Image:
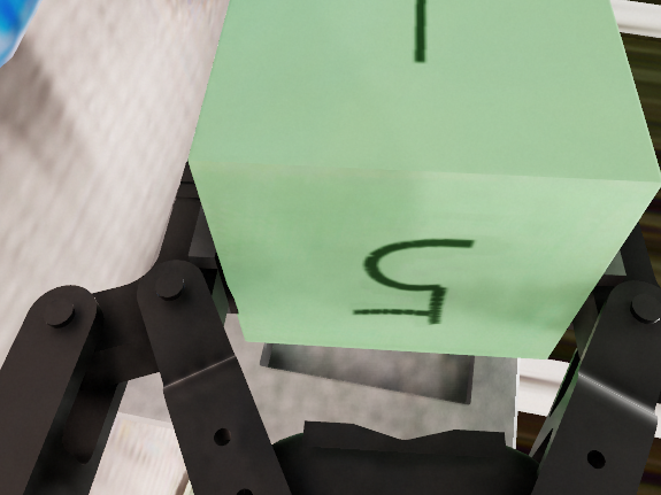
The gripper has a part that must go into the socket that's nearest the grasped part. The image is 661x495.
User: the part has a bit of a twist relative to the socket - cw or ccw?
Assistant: ccw
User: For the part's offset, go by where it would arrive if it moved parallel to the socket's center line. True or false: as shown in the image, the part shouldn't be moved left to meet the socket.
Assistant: False
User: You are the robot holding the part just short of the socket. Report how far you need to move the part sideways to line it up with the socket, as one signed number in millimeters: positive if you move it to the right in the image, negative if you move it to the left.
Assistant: -5 mm
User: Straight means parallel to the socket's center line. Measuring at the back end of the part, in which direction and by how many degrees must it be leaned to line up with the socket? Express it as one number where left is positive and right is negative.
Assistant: +2°
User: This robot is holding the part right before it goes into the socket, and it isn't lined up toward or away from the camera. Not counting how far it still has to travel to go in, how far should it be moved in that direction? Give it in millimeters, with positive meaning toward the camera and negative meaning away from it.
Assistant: -7 mm
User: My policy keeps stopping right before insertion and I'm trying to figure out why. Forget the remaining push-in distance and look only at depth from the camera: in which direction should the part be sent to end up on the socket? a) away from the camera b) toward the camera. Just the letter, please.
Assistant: a
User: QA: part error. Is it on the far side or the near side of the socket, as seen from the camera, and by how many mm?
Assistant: Near side, 7 mm
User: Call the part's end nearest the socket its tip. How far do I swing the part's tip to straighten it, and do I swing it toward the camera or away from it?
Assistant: 8°, away from the camera
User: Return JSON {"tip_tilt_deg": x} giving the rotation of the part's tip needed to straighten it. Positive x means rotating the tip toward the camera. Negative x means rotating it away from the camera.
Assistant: {"tip_tilt_deg": -8}
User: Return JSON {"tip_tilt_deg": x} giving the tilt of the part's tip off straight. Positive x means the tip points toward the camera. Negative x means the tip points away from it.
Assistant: {"tip_tilt_deg": 8}
